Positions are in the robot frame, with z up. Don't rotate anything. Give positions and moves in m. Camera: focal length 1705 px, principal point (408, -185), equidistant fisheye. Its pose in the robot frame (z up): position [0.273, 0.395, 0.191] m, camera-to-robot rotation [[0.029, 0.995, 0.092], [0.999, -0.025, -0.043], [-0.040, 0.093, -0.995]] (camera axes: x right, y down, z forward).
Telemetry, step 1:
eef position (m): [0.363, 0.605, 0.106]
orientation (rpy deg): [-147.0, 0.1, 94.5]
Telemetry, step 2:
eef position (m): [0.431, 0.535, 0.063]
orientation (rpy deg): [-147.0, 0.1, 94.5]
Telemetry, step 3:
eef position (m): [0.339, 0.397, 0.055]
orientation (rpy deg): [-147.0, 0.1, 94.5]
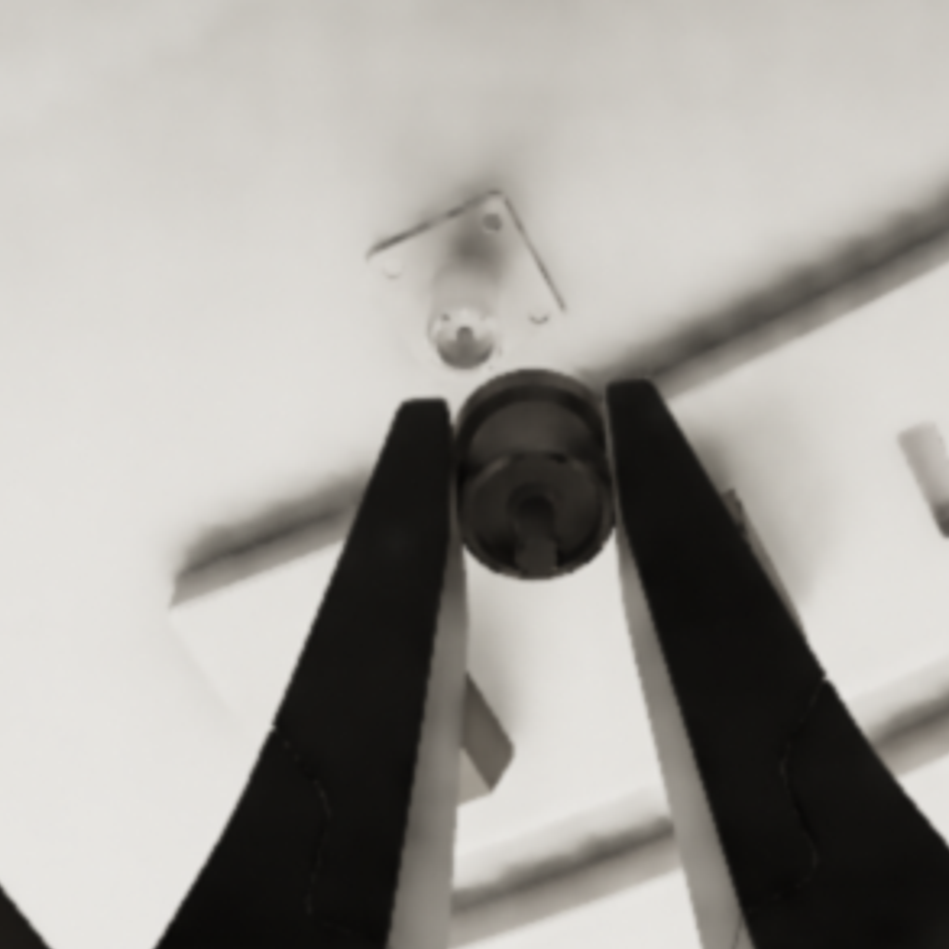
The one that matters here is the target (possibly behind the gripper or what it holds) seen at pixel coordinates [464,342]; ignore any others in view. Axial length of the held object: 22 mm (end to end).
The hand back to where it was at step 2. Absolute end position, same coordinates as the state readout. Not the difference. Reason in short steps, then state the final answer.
Now at [0.339, 0.397, 0.055]
Move by [0.092, 0.138, 0.008]
x: 0.339 + 0.092 = 0.431
y: 0.397 + 0.138 = 0.535
z: 0.055 + 0.008 = 0.063
Final answer: [0.431, 0.535, 0.063]

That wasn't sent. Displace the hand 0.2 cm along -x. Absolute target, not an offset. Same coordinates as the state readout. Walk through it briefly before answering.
Now at [0.339, 0.397, 0.055]
Move by [-0.002, 0.000, 0.000]
x: 0.339 - 0.002 = 0.337
y: 0.397 + 0.000 = 0.397
z: 0.055 + 0.000 = 0.055
Final answer: [0.337, 0.397, 0.055]

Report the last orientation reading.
[-147.0, 0.1, 94.5]
